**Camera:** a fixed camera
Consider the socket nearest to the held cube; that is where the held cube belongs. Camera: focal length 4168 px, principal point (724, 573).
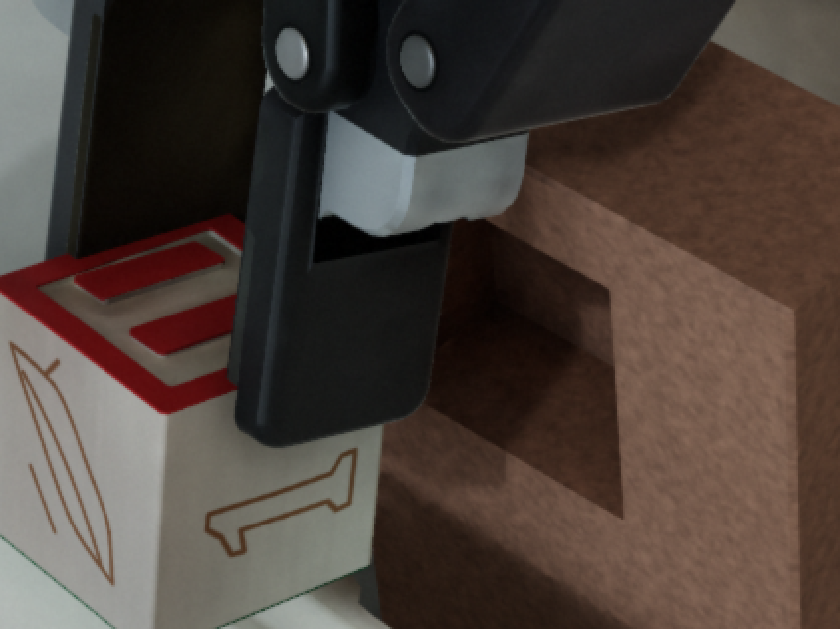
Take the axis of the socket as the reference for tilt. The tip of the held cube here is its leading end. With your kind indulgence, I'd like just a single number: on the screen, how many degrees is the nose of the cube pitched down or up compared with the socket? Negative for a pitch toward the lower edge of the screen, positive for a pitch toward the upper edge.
-15°
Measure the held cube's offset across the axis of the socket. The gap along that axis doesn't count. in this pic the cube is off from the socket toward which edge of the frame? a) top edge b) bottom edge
a
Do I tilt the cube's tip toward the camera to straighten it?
Yes.
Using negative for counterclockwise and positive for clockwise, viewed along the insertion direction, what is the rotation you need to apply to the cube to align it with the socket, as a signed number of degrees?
+2°
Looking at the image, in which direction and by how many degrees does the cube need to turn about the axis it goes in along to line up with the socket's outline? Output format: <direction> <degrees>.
clockwise 2
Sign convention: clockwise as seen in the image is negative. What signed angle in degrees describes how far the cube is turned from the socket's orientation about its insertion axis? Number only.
2
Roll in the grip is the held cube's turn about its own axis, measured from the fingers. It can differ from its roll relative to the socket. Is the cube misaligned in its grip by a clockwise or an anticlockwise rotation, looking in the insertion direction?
Clockwise
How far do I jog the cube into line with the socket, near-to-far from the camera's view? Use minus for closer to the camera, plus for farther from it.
-0.9 mm
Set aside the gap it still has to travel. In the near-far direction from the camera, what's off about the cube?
It's too far from the camera.
